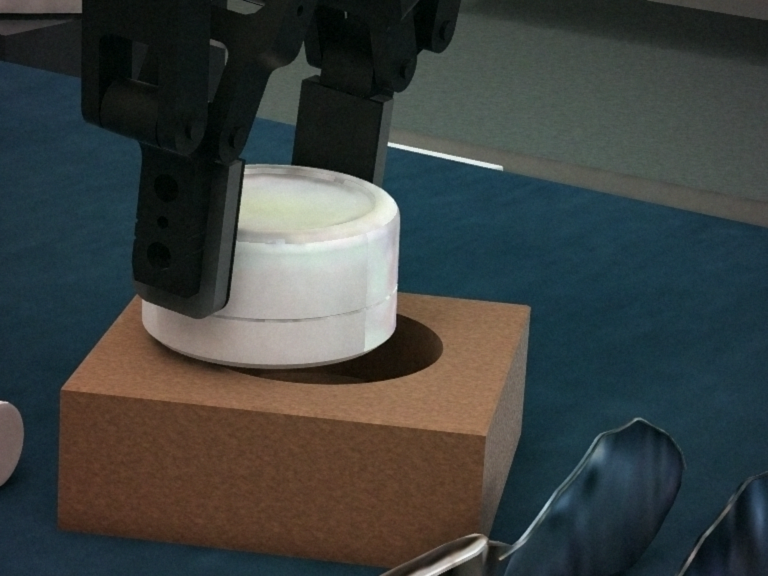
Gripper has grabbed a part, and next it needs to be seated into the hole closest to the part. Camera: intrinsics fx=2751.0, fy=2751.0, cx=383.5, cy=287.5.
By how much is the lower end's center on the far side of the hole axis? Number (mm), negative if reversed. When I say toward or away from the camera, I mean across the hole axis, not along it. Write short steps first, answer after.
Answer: Lower end at x=269, y=326, hole at x=315, y=340
Gap along the axis ≈ 2.1 mm
Pushed straight in, it lands at x=268, y=334
Its miss has a component of 3.2 px farther from the camera
Scale that way ≈ 1.39 px/mm
Offset = 3.2 / 1.39 = 2.3 mm
Final answer: 2.3
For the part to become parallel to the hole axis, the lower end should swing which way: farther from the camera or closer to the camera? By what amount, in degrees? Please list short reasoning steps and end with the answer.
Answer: Lower end at x=269, y=326
30 mm back along its center line: x=272, y=204
If it were straight, that would be at x=274, y=204
The difference has a component of 0.8 px closer to the camera
At about 1.22 px/mm, that's 0.8 / 1.22 = 0.7 mm
Its tail end leans asin(0.7 / 30) = 1° that way, so its lower end points farther from the camera
Final answer: Closer, 1 degree
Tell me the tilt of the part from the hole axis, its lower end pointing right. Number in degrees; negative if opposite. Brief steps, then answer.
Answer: Lower end at x=269, y=326
30 mm back along its center line: x=272, y=204
If it were straight, that would be at x=274, y=204
The difference has a component of 2.5 px left
At about 4.32 px/mm, that's 2.5 / 4.32 = 0.6 mm
Its tail end leans asin(0.6 / 30) = 1° that way, so its lower end points right
Final answer: 1
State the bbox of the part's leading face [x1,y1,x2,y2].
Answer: [143, 285, 393, 371]
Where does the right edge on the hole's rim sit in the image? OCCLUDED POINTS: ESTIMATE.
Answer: x=443, y=346
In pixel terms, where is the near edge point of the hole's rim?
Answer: x=314, y=384
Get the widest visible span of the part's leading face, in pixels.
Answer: 250 px
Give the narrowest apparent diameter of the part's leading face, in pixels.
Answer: 86 px
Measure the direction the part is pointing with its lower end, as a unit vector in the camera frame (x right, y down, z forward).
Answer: [-0.04, 0.94, 0.33]
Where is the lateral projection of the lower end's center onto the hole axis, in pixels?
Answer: x=315, y=331
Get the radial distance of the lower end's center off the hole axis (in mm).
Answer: 11.3 mm
